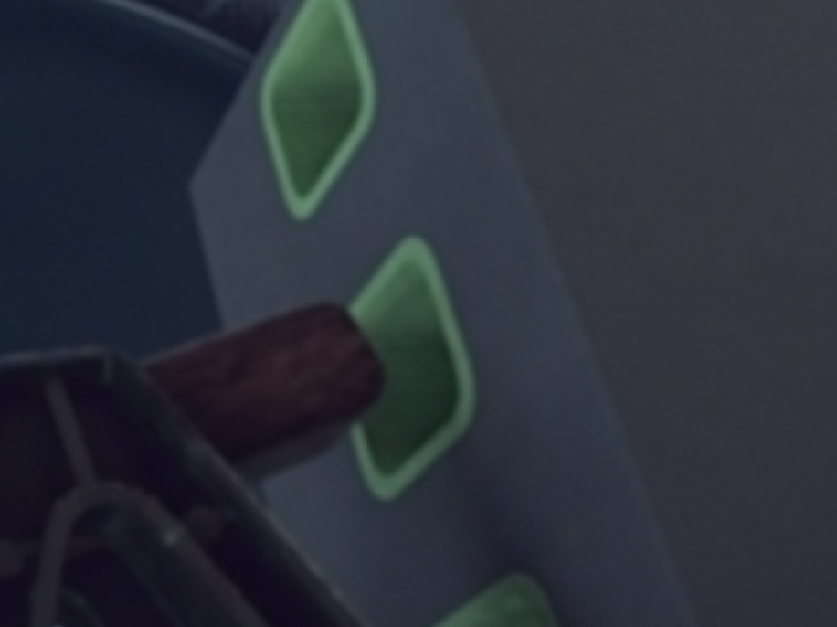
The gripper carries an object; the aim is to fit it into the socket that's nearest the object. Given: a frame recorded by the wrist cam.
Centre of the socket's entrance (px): (397, 371)
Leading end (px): (342, 369)
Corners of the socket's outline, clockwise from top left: (416, 245), (469, 404), (378, 490), (336, 343)
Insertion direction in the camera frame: [0.92, -0.01, 0.38]
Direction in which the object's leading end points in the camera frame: [0.82, -0.25, 0.52]
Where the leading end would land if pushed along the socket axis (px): (432, 364)
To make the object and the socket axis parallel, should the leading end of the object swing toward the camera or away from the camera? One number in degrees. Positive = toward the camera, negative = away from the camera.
8.4
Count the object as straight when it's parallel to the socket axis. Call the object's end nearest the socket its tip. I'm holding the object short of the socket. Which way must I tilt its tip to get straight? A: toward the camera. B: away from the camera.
A
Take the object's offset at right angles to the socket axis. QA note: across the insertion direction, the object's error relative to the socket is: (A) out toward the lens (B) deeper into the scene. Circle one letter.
A
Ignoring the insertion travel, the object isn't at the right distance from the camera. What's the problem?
It's too close to the camera.
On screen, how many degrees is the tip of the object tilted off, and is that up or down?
14.9°, up
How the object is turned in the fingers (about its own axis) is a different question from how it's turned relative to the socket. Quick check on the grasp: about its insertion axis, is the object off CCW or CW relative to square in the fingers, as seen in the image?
CW
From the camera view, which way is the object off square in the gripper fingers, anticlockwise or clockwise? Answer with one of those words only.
clockwise
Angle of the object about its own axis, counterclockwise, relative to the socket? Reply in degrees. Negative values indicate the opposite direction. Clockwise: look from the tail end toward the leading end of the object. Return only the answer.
-0.5
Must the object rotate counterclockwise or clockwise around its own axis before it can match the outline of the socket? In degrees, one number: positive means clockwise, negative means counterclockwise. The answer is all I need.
-0.5
